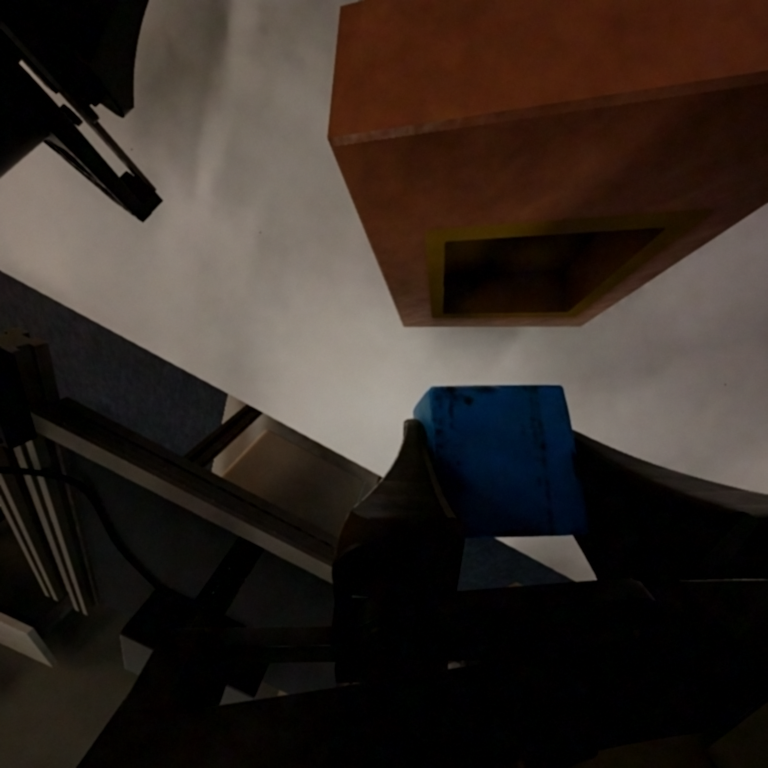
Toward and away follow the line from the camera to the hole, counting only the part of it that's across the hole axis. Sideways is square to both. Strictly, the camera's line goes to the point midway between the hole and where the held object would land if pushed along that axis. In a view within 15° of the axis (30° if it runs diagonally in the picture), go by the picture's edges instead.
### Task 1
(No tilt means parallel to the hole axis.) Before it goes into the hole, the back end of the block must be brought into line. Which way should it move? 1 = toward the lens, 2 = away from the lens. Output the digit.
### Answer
2
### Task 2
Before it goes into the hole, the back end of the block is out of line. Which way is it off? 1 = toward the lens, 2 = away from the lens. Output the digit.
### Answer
1
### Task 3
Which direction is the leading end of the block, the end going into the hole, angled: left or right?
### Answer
left
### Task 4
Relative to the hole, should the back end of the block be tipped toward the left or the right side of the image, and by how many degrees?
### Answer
Toward the left side, 7 degrees
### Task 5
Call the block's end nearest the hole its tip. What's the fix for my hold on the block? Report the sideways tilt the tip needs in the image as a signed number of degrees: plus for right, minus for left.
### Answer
7°
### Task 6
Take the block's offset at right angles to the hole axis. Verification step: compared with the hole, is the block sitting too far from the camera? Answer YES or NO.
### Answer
YES
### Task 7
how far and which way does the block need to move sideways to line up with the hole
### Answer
15.9 mm right
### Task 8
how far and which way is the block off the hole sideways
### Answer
15.9 mm left
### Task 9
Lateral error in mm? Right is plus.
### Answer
-15.9 mm
